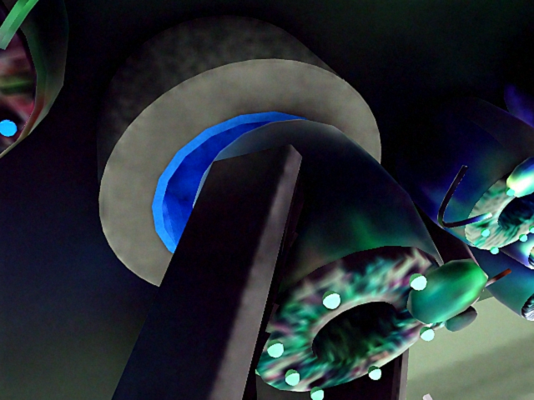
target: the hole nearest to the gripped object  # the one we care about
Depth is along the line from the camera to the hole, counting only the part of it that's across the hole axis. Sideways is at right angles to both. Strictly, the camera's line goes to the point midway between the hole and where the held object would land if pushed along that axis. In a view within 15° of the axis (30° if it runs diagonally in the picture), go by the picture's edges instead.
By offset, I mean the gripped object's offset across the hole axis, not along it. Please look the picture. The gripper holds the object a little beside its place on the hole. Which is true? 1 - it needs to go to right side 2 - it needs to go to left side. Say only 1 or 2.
2
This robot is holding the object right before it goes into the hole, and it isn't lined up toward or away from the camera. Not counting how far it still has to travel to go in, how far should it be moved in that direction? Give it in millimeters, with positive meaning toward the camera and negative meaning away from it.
-2.2 mm
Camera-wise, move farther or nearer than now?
Farther
